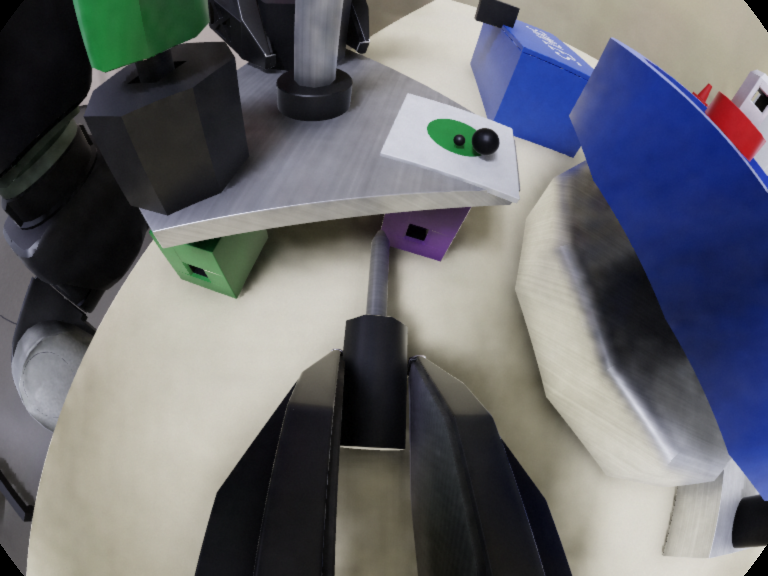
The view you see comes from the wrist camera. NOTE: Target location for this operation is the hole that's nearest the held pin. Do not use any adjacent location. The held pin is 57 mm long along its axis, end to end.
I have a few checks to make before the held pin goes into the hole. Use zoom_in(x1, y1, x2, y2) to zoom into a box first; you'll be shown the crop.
zoom_in(290, 180, 460, 350)
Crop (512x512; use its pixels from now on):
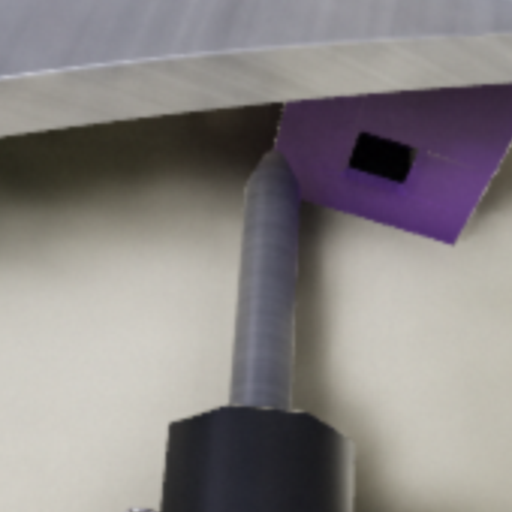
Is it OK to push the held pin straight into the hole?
Not yet. Tilt the held pin's back end 11° left and 2° away from the camera, pivoting on its leading end. Move the held pin 10.2 mm right and 4.3 mm away from the camera. Then guide it straight in.
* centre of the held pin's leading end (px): [274, 155]
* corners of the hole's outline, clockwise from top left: [358, 134], [418, 151], [403, 189], [346, 172]
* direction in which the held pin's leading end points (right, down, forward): [0.04, -0.86, 0.51]
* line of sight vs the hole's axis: 50°
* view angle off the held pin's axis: 49°
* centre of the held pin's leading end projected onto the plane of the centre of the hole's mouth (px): [291, 107]
